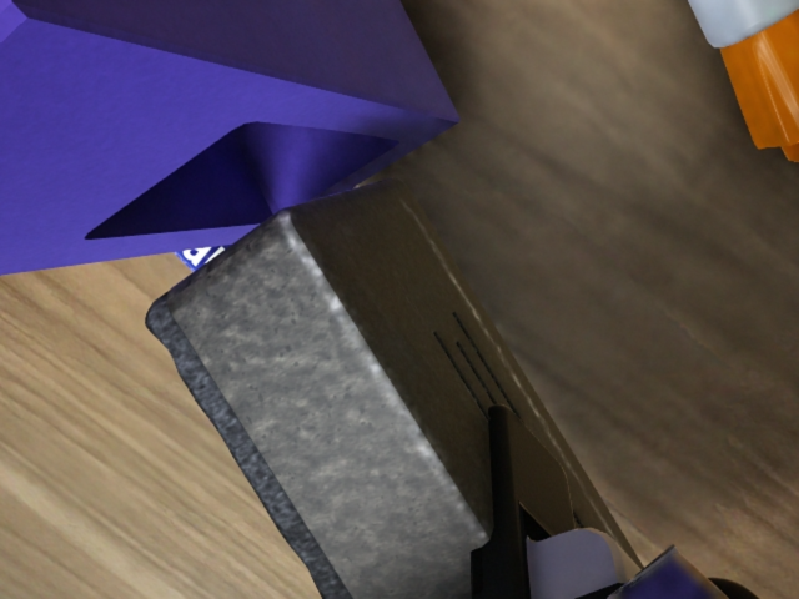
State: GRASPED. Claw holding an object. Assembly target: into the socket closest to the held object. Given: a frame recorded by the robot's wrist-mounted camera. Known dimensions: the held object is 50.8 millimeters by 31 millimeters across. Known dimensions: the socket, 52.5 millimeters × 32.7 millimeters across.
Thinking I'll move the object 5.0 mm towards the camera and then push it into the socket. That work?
No. Swing the object's rear end 6° left and 4° towards the camera, pivoting on its leading end. Then make that move, and guide it straight in.
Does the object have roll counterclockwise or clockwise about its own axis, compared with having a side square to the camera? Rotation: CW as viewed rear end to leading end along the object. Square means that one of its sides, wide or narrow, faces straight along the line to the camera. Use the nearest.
counterclockwise
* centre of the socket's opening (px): (264, 183)
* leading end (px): (285, 231)
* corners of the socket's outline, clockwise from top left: (75, 241), (248, 118), (405, 140), (274, 222)
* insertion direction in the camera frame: [-0.45, -0.89, 0.04]
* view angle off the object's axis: 83°
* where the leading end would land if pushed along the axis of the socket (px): (265, 191)
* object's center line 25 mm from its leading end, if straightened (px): (352, 364)
